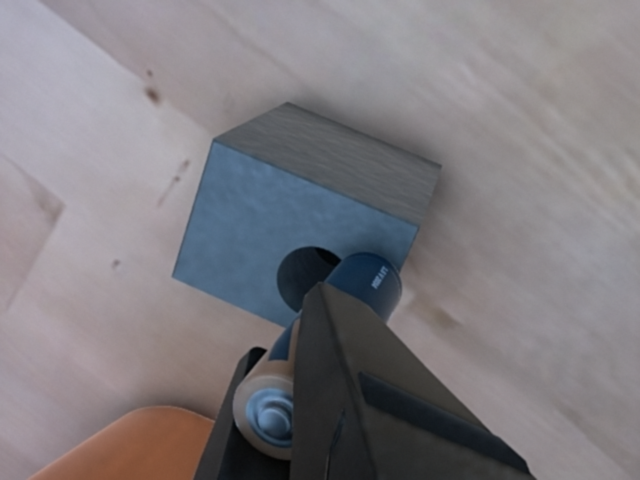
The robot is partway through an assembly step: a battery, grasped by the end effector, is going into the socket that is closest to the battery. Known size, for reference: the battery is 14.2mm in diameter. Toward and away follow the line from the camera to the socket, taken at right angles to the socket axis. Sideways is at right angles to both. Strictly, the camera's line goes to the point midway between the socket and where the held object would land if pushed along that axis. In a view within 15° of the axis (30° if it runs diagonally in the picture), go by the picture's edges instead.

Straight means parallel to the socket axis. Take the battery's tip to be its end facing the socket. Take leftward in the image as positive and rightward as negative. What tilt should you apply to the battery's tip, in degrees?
4°
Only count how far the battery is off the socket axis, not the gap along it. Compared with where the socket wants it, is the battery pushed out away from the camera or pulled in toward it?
Pulled in
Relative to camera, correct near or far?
Far
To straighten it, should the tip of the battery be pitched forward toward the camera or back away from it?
The tip should be pitched back away from the camera.
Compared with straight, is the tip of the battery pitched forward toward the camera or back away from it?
The tip is pitched forward toward the camera.
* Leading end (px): [368, 283]
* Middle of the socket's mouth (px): [313, 283]
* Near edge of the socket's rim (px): [331, 251]
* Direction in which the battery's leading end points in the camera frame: [0.32, -0.33, 0.89]
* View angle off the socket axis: 26°
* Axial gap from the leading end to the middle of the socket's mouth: 1.3 mm
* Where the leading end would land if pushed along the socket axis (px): [369, 281]
